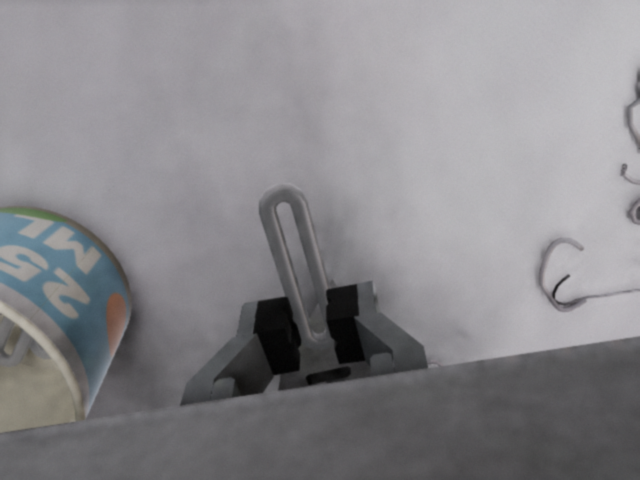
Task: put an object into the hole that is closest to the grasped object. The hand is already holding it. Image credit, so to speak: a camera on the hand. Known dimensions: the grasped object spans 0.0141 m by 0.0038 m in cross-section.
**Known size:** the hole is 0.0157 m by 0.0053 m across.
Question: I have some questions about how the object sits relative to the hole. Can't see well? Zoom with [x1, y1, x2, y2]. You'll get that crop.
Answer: [180, 170, 400, 390]
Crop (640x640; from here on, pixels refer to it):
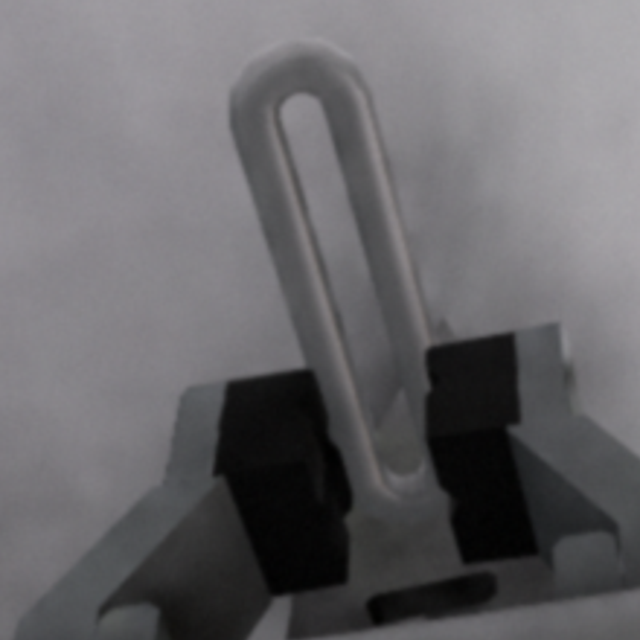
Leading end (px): (419, 514)
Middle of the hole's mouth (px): (429, 598)
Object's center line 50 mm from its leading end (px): (308, 135)
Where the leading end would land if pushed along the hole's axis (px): (439, 567)
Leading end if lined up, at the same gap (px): (409, 544)
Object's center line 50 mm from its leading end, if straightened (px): (277, 126)

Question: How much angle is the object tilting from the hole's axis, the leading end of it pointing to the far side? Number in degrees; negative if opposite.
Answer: 5

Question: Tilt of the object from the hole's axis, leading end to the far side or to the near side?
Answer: Far side

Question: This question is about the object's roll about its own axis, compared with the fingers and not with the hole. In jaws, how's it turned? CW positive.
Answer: -10°

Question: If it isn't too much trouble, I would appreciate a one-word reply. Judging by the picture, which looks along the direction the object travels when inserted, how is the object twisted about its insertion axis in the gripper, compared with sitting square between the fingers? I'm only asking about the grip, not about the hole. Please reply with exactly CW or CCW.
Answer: CCW

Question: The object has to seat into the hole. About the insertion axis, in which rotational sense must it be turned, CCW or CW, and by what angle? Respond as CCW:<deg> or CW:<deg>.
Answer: CW:10

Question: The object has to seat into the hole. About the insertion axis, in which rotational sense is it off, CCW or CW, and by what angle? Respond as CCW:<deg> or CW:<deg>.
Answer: CCW:10

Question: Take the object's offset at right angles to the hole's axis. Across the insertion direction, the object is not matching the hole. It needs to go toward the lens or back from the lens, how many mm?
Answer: Toward the lens, 5 mm.

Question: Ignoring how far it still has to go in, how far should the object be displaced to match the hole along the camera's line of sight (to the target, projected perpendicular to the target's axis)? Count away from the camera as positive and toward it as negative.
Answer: -5 mm

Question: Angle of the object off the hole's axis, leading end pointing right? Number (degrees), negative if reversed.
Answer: -3
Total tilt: 6°
